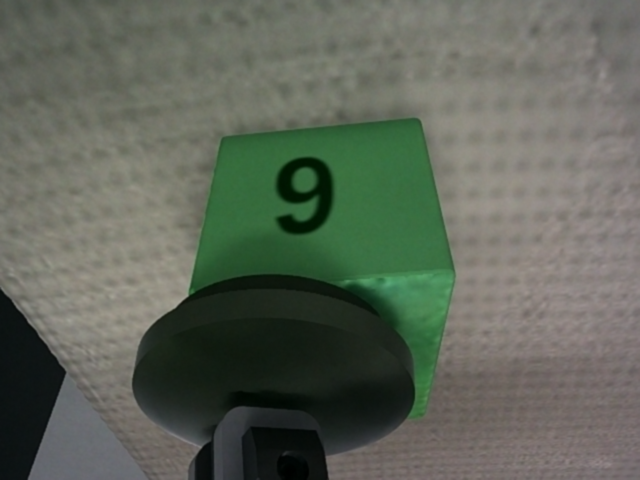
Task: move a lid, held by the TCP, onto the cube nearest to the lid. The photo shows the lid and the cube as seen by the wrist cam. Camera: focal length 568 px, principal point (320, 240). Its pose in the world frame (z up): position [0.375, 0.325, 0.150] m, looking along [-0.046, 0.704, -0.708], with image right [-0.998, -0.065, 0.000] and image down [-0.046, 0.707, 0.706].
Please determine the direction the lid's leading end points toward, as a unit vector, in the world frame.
[-0.01, -0.01, -1.00]

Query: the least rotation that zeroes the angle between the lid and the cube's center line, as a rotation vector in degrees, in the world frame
[1, 0, 0]

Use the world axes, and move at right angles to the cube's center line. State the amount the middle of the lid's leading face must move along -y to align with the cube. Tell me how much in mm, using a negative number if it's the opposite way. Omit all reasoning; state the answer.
-11.0

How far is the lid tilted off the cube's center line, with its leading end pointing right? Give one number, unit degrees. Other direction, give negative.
0

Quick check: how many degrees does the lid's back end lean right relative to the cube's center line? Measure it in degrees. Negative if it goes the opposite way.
0

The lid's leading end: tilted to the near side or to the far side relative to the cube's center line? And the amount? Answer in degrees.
1° to the near side

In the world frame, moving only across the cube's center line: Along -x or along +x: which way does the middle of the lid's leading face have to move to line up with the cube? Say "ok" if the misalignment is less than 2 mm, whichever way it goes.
-x

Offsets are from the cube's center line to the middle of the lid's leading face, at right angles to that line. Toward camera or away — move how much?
11.1 mm away from the camera.

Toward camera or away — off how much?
11.1 mm toward the camera.

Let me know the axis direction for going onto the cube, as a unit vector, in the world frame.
[0.00, 0.00, -1.00]

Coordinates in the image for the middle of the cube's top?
(315, 366)

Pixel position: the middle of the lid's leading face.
(278, 347)

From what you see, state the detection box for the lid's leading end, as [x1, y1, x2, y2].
[165, 274, 390, 402]

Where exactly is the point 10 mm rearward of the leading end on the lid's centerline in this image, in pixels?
(276, 382)

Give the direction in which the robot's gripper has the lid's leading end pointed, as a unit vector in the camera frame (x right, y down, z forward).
[0.01, -0.72, 0.70]

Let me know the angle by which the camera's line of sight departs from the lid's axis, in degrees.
56

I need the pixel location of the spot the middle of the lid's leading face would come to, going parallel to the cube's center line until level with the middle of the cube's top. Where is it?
(278, 341)

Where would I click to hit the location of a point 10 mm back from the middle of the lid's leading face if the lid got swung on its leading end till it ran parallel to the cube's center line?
(276, 382)

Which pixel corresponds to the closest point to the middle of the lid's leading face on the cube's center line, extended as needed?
(315, 372)
